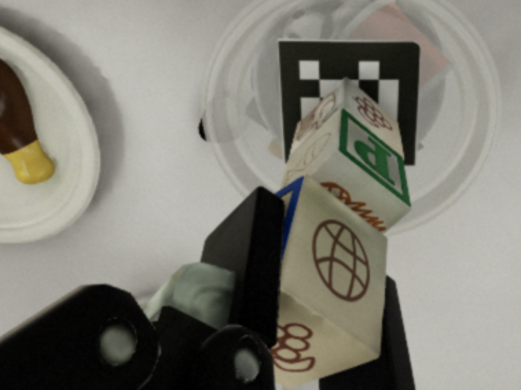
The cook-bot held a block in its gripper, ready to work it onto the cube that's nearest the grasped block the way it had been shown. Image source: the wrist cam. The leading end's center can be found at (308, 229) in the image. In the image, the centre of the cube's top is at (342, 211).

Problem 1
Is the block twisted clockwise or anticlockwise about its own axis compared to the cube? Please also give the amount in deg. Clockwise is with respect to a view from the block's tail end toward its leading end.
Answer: 5 deg clockwise
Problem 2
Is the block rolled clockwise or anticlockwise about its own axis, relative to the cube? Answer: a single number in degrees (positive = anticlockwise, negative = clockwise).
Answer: -5
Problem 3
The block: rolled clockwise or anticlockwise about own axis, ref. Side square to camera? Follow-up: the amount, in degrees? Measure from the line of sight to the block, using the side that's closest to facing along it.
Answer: 35 deg clockwise
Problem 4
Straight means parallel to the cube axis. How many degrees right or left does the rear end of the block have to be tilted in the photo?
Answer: 4° right.
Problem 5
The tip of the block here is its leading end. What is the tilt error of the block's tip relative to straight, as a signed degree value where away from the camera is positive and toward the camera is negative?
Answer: -14°
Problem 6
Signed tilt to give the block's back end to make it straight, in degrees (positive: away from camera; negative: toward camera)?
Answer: -14°
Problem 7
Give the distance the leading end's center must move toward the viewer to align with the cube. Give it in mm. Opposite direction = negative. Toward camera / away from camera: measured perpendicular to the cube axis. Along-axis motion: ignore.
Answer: -6.3
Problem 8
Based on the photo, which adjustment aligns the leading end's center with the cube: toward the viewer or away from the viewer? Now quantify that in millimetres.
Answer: 6.3 mm away
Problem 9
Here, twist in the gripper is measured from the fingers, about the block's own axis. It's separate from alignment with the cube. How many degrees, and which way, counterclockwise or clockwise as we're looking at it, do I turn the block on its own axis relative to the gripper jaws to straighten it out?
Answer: 3 degrees counterclockwise
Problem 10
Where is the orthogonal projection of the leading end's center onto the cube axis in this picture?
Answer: (340, 251)
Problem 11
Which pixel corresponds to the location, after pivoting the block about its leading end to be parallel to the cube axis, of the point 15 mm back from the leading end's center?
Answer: (302, 272)
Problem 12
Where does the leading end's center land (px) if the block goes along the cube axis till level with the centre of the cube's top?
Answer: (314, 190)
